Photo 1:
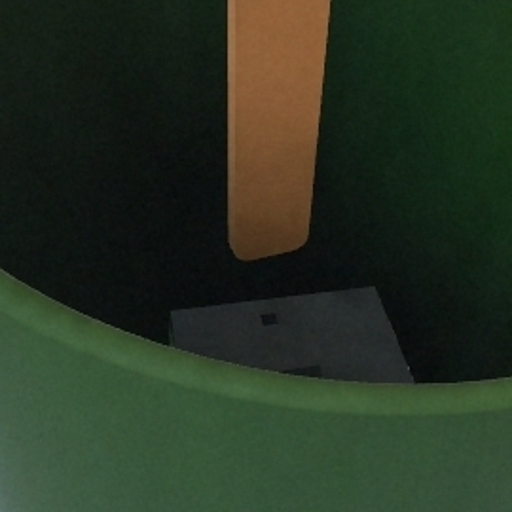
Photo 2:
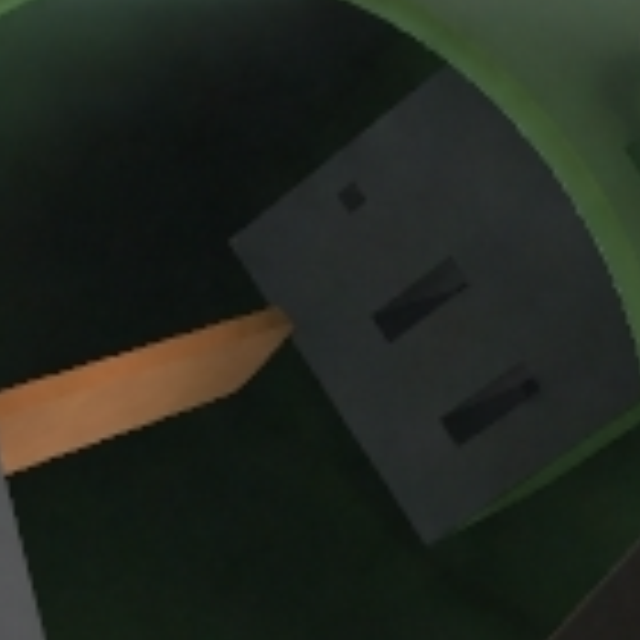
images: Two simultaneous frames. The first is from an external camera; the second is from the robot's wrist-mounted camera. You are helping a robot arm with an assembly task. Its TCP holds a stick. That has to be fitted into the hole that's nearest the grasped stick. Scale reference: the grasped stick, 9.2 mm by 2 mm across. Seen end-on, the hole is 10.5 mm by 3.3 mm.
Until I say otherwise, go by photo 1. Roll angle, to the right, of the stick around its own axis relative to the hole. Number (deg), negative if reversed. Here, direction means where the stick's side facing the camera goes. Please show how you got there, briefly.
Across its leading end, its midline runs from (232, 258) to (303, 242)
Matched to the hole, that would run from (230, 254) to (305, 246)
So it's rolled about 10° to the right
Answer: +10
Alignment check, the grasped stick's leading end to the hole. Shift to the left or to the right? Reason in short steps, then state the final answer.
Leading end at (268, 250), hole at (286, 379)
Gap along the axis ≈ 25.1 mm
Pushed straight in, it lands at (259, 376)
Its miss has a component of 26.5 px to the left
Scale that way ≈ 7.13 px/mm
Offset = 26.5 / 7.13 = 3.7 mm
Answer: Right
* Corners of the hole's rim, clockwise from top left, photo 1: (246, 376), (319, 364), (324, 381), (251, 394)
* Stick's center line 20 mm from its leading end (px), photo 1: (275, 112)
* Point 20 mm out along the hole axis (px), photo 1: (296, 283)
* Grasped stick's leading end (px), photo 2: (262, 347)
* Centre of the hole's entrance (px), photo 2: (419, 300)
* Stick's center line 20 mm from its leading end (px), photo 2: (142, 387)
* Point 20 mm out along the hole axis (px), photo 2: (325, 330)
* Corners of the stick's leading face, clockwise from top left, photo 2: (285, 304), (300, 320), (239, 389), (225, 373)
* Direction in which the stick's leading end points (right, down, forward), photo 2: [0.53, -0.17, 0.83]
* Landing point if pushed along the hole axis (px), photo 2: (385, 308)
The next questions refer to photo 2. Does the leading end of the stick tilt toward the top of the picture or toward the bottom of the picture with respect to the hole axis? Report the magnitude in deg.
Up, 1°
